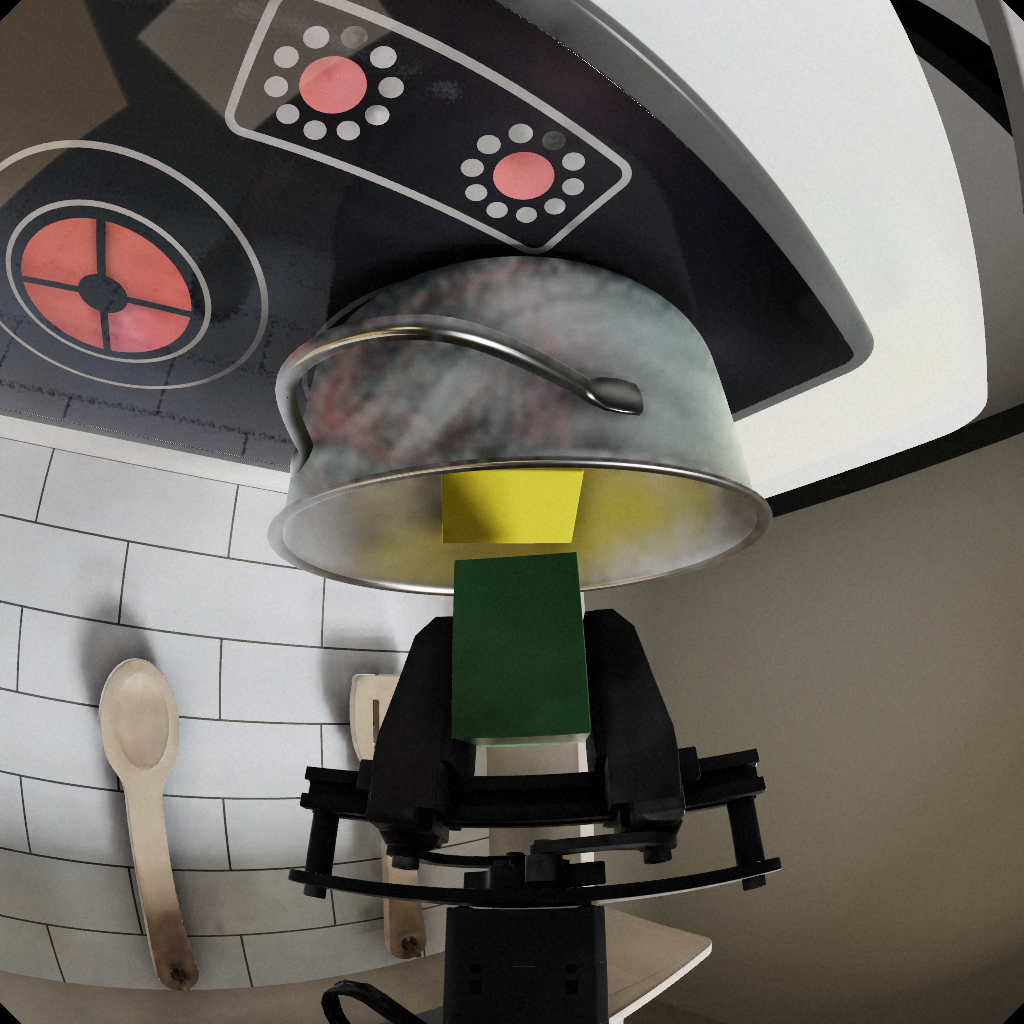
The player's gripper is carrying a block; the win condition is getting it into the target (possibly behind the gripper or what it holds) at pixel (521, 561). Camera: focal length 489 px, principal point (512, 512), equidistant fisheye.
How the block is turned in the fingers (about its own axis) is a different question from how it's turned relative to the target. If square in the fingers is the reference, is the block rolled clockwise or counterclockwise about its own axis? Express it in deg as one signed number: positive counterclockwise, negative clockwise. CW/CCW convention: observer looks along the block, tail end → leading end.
0
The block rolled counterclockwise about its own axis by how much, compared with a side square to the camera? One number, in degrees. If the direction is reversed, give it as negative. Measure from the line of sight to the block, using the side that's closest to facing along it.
4
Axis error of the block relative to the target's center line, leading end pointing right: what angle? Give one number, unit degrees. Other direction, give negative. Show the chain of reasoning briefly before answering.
Leading end at (522, 588)
30 mm back along its center line: (527, 710)
If it were straight, that would be at (527, 710)
The difference has a component of 0.2 px left
At about 4.32 px/mm, that's 0.2 / 4.32 = 0.0 mm
Its tail end leans asin(0.0 / 30) = 0° that way
Final answer: 0
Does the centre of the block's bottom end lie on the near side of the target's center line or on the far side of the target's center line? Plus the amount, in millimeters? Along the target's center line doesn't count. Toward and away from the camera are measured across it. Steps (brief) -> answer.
Leading end at (522, 588), target at (521, 561)
Gap along the axis ≈ 6.6 mm
Pushed straight in, it lands at (521, 562)
Its miss has a component of 0.3 px to the far side
Scale that way ≈ 0.85 px/mm
Offset = 0.3 / 0.85 = 0.4 mm
Final answer: Far side, 0.4 mm
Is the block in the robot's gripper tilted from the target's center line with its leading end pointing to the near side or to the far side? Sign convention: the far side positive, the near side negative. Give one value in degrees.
12
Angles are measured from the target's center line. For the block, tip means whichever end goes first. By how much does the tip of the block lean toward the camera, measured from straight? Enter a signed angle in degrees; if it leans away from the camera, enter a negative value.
-12°
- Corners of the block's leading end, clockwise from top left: (454, 560), (576, 551), (575, 608), (482, 614)
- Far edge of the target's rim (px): (522, 595)
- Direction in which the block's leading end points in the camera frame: [-0.03, -0.86, 0.50]
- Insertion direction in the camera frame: [-0.03, -0.95, 0.31]
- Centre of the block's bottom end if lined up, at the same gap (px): (522, 588)
